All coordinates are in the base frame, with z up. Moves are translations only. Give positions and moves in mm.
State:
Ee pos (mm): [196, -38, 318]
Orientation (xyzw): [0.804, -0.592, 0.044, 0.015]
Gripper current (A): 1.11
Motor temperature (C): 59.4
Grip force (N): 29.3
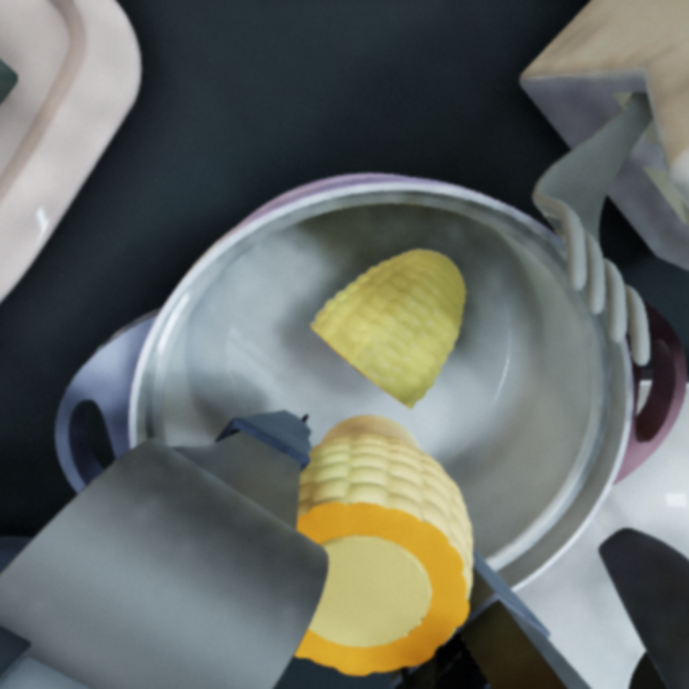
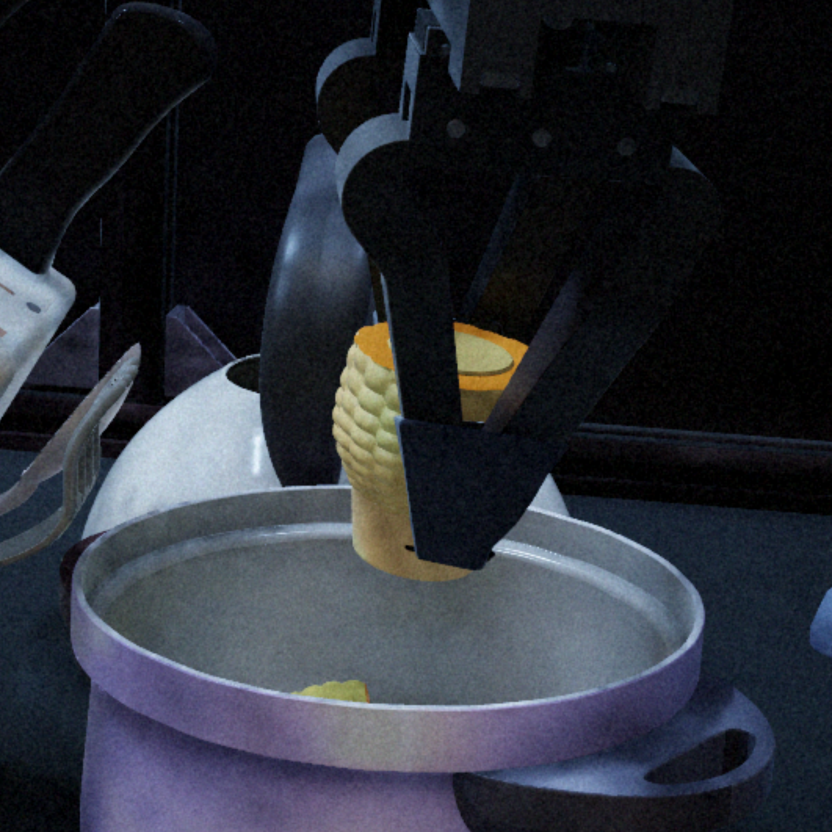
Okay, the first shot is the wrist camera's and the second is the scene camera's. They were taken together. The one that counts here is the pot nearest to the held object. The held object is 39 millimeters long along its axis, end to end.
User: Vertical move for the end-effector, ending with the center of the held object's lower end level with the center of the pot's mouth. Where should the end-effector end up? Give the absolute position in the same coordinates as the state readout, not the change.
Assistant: [196, -38, 310]

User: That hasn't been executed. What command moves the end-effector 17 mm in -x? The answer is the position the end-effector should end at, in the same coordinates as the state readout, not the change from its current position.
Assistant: [179, -38, 318]
